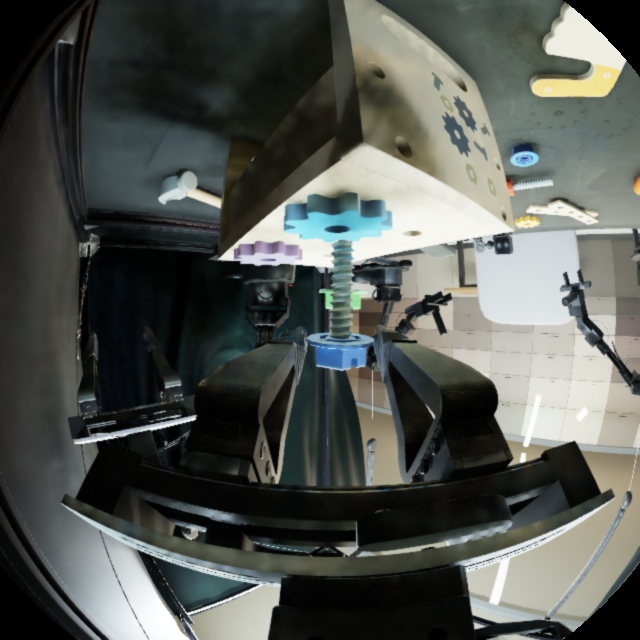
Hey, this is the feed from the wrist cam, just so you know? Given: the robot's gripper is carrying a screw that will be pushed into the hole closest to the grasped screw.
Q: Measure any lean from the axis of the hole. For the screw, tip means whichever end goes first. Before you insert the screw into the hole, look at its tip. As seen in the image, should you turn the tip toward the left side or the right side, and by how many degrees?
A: The left side, 2 degrees
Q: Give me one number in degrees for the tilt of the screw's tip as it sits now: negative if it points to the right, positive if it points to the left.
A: -2°
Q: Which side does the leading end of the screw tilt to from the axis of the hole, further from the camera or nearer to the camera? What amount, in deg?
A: 5° nearer
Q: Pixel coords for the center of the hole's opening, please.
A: (337, 229)
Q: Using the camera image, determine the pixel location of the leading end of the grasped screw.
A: (341, 242)
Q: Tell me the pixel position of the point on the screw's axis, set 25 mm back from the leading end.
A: (340, 293)
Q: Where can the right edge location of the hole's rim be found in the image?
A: (351, 229)
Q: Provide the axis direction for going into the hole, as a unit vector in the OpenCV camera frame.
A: [-0.01, -1.00, -0.03]
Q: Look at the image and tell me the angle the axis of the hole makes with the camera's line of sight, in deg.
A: 73
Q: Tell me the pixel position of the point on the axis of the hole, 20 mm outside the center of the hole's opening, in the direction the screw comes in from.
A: (338, 269)
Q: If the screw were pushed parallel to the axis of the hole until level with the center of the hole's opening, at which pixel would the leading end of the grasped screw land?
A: (341, 229)
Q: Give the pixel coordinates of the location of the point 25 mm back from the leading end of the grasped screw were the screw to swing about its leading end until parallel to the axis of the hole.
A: (342, 293)
